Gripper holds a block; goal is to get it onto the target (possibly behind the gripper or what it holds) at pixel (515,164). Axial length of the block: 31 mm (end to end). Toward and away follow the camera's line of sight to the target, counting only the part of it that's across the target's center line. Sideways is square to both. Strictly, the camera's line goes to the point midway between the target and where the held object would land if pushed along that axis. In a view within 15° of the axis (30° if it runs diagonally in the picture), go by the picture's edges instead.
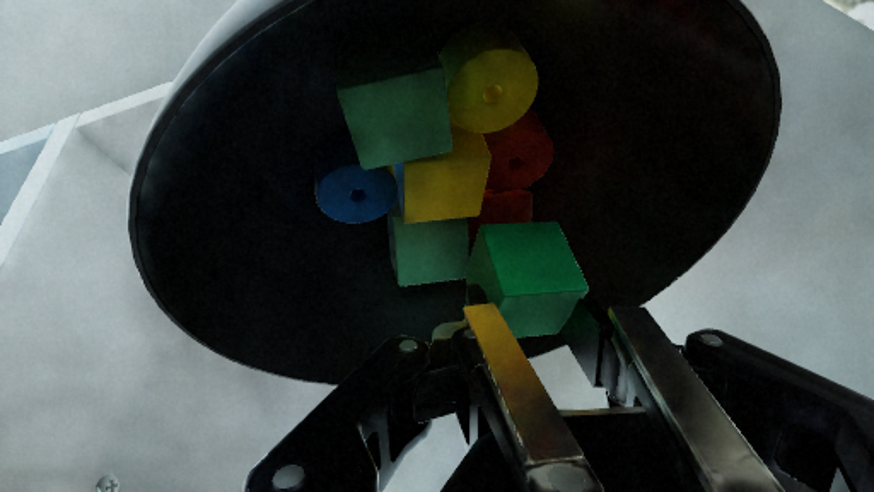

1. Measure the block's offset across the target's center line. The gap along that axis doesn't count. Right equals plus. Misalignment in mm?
-15.3 mm

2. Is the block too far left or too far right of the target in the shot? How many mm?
Left, 15.3 mm

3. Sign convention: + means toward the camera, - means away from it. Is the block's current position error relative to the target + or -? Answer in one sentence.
The error is -.

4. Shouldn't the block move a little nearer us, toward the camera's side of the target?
Yes

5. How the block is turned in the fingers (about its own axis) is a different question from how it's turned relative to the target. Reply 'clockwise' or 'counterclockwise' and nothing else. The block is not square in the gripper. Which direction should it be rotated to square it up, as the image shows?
counterclockwise

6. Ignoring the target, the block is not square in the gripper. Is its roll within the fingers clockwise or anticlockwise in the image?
Clockwise
